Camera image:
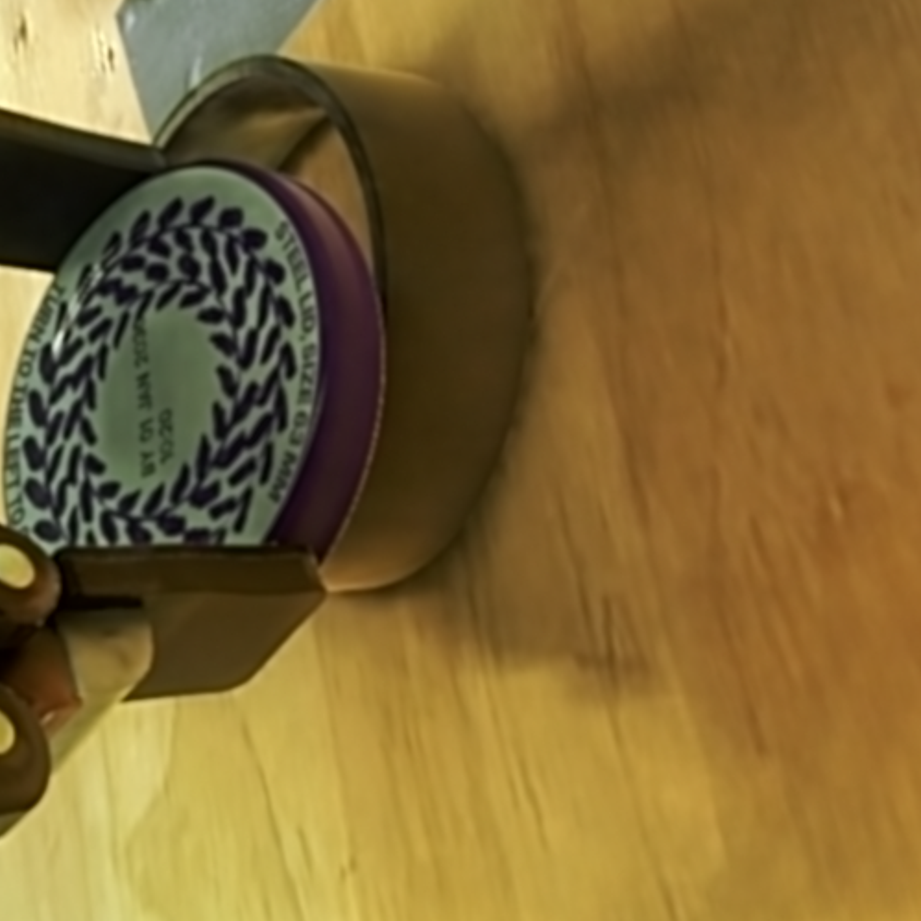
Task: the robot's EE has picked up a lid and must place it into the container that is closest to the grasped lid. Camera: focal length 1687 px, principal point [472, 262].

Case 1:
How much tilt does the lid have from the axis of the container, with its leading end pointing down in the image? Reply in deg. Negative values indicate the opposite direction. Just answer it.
+9

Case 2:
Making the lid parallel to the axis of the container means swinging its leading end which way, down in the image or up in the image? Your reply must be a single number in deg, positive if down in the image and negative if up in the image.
-9

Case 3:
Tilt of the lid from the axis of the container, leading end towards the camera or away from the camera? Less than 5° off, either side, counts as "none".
away

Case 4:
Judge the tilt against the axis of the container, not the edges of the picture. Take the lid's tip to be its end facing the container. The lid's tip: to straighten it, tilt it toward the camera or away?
Toward, by 9°.

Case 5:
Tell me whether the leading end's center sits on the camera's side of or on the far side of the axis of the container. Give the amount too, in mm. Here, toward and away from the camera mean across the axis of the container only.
camera's side, 25.8 mm

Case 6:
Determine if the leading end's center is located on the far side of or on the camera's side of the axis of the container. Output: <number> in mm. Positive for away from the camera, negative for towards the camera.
-25.8

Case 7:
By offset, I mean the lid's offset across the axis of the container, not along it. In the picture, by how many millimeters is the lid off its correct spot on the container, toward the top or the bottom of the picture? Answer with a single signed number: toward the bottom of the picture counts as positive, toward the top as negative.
+12.1 mm

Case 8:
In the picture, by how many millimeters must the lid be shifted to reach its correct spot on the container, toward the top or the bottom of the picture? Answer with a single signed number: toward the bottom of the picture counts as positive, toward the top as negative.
-12.1 mm
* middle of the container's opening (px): [227, 326]
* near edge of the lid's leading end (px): [379, 434]
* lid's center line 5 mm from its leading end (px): [174, 403]
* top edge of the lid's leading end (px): [253, 171]
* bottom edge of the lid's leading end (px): [151, 663]
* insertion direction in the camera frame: [0.77, 0.10, 0.63]
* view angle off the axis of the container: 59°
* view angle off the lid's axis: 51°
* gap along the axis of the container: 18.3 mm
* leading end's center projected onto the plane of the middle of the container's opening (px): [317, 416]
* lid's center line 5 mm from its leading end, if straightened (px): [170, 409]
